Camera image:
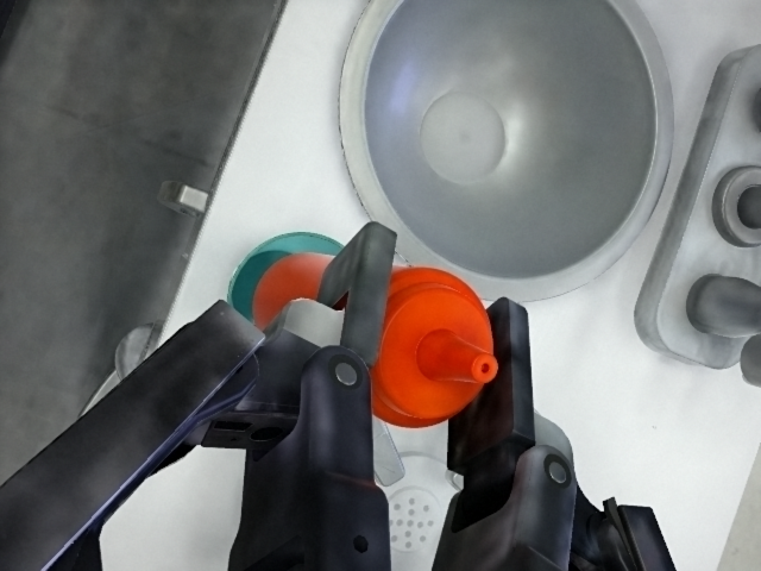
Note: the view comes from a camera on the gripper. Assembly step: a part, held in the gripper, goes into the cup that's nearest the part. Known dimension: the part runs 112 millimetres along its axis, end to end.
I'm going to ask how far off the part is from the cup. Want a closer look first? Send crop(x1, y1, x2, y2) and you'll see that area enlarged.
crop(160, 150, 540, 530)
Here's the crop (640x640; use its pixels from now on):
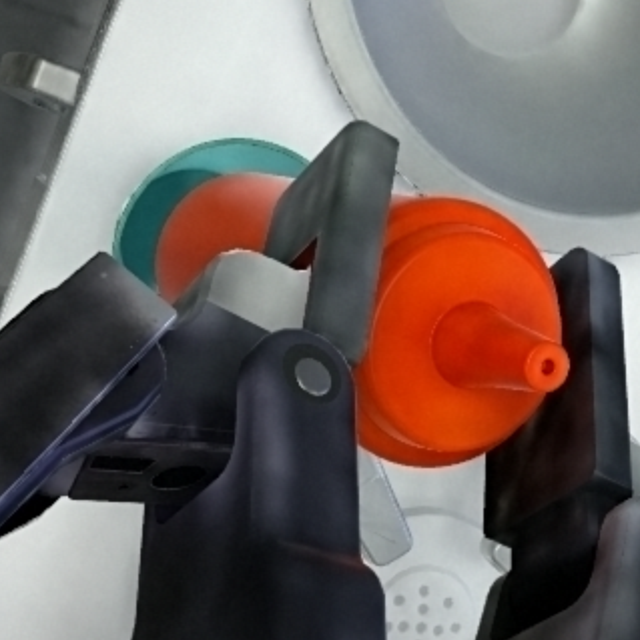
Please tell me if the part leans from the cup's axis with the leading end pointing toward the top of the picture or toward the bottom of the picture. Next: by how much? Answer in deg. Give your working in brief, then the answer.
Leading end at (244, 262)
50 mm back along its center line: (340, 297)
If it were straight, that would be at (303, 291)
The difference has a component of 7.6 px toward the bottom of the picture
At about 6.47 px/mm, that's 7.6 / 6.47 = 1.2 mm
Its back end leans asin(1.2 / 50) = 1° that way, so its leading end points toward the top of the picture
Answer: Up, 1 deg
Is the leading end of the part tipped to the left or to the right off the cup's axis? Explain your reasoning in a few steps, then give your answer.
Leading end at (244, 262)
50 mm back along its center line: (340, 297)
If it were straight, that would be at (303, 291)
The difference has a component of 37.7 px to the right
At about 6.34 px/mm, that's 37.7 / 6.34 = 5.9 mm
Its back end leans asin(5.9 / 50) = 7° that way, so its leading end points to the left
Answer: Left
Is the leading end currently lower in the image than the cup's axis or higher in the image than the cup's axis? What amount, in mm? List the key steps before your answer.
Leading end at (244, 262), cup at (238, 263)
Gap along the axis ≈ 3.7 mm
Pushed straight in, it lands at (240, 261)
Its miss has a component of 1.8 px toward the top of the picture
Scale that way ≈ 5.12 px/mm
Offset = 1.8 / 5.12 = 0.4 mm
Answer: Higher, 0.4 mm
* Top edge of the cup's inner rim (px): (238, 143)
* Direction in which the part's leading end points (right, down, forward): [-0.39, -0.08, 0.92]
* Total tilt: 7 deg
